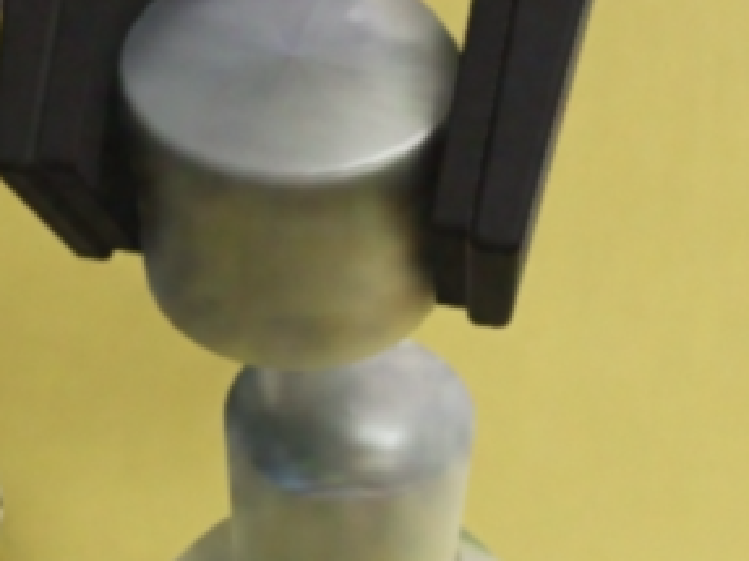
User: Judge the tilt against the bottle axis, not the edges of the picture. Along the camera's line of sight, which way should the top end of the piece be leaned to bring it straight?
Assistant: Away from the camera
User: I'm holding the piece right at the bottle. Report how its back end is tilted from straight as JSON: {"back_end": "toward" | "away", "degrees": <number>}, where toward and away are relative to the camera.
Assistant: {"back_end": "toward", "degrees": 4.3}
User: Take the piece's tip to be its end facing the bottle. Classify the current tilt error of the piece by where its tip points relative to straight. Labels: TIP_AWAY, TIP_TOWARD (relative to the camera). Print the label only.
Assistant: TIP_AWAY
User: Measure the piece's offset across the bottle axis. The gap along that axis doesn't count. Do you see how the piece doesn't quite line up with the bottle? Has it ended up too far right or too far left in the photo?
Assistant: It's ended up too far left.
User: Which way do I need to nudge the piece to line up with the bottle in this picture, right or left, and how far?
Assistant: Right, 6 mm
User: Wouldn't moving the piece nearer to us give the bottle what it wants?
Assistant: Yes
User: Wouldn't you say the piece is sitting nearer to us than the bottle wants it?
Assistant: No
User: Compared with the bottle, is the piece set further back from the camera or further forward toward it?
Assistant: Further back
